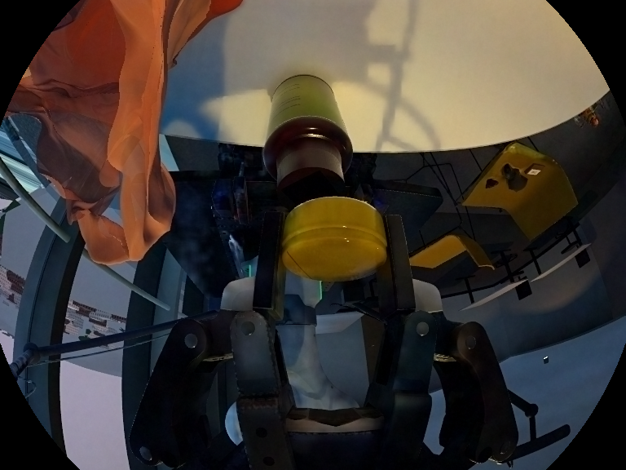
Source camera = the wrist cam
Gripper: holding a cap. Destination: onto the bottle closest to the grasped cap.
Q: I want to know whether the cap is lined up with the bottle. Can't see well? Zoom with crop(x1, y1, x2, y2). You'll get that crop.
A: crop(260, 90, 460, 290)
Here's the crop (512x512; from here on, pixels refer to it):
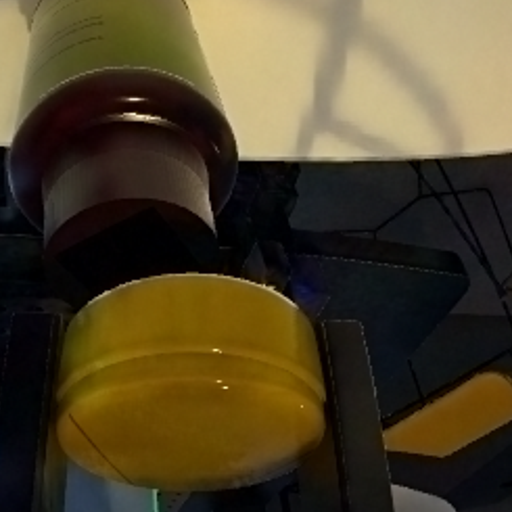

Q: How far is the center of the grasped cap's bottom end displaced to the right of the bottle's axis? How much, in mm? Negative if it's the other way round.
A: 8.0

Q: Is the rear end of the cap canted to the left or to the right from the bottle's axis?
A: Left

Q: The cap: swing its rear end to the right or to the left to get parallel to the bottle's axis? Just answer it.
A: Right
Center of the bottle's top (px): [132, 264]
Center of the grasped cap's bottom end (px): [190, 355]
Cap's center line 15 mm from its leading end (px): [190, 442]
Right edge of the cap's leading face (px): [314, 353]
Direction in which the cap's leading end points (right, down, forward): [0.04, -0.86, 0.51]
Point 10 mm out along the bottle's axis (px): [135, 307]
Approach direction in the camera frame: [-0.07, -0.85, 0.53]
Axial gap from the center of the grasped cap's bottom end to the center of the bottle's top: 22.4 mm
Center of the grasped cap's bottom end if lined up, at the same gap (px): [140, 367]
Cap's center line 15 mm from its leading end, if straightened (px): [201, 441]
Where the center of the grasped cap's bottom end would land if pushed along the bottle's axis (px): [174, 253]
